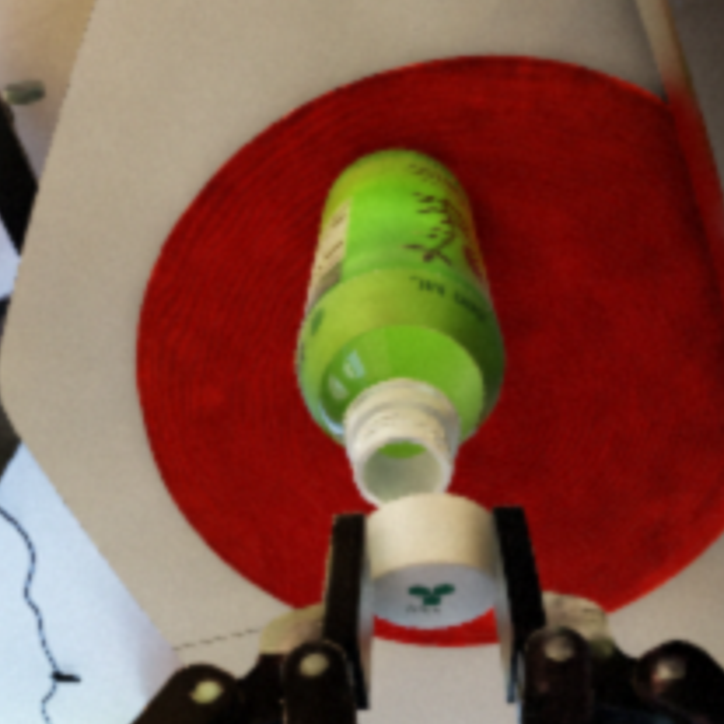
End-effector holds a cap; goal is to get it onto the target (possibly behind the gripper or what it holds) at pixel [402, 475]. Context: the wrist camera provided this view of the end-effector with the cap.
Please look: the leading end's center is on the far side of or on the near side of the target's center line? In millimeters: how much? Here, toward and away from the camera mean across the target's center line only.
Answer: near side, 7.6 mm

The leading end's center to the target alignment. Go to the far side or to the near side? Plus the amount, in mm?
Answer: far side, 7.6 mm

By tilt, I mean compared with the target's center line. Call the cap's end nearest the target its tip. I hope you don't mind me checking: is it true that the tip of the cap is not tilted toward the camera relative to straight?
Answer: No

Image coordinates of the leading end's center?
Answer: (429, 530)

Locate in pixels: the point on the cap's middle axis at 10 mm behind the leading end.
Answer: (430, 569)

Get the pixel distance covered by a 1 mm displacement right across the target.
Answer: 3.9

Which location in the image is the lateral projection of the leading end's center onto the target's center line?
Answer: (404, 556)

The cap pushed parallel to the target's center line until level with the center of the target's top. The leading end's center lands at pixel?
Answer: (424, 450)

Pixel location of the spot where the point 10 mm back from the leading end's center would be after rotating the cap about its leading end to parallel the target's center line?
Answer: (430, 561)
